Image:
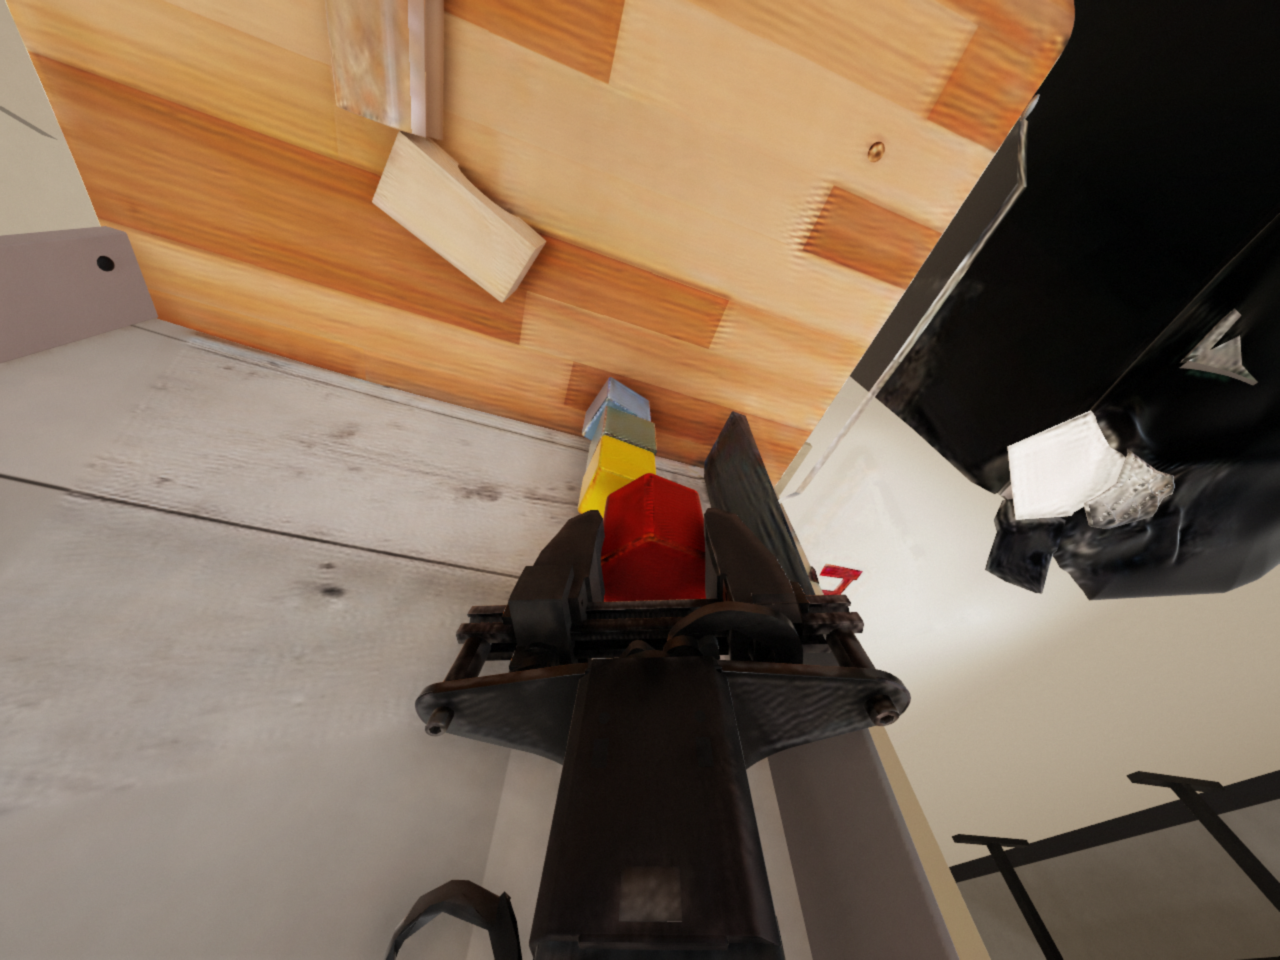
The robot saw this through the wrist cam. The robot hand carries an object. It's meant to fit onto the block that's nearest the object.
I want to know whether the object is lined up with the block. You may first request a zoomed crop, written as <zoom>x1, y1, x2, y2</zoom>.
<zoom>560, 420, 800, 660</zoom>
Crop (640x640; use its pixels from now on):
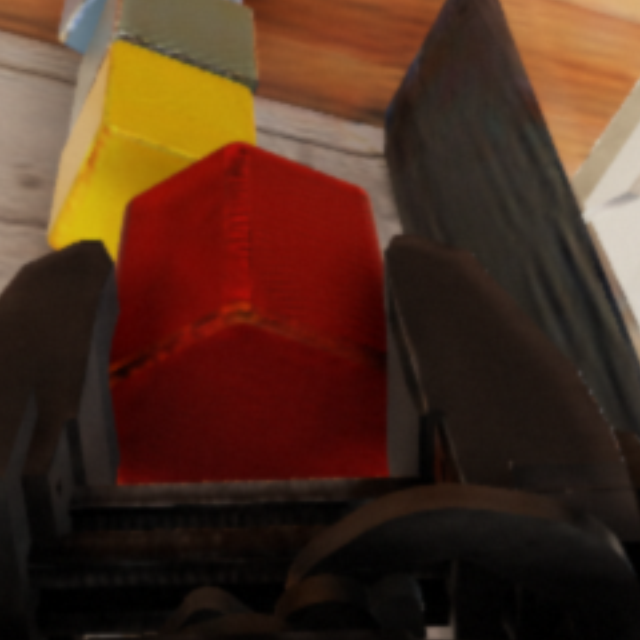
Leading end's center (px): (250, 254)
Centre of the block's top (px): (149, 215)
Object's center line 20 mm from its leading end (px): (252, 336)
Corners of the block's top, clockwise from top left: (101, 127), (257, 180), (191, 294), (46, 249)
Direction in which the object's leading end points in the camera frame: [0.02, -0.51, 0.86]
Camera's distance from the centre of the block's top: 18.7 cm
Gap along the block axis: 17.3 mm
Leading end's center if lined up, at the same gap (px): (145, 284)
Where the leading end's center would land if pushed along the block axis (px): (246, 185)
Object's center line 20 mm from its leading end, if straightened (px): (255, 348)
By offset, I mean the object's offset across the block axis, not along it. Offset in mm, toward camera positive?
6.6 mm
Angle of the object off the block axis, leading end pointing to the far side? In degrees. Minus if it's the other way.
6
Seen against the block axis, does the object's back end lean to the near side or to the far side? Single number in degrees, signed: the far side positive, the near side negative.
-6
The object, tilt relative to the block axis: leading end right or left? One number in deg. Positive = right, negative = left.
2
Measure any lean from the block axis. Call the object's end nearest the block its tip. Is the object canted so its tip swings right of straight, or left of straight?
Right
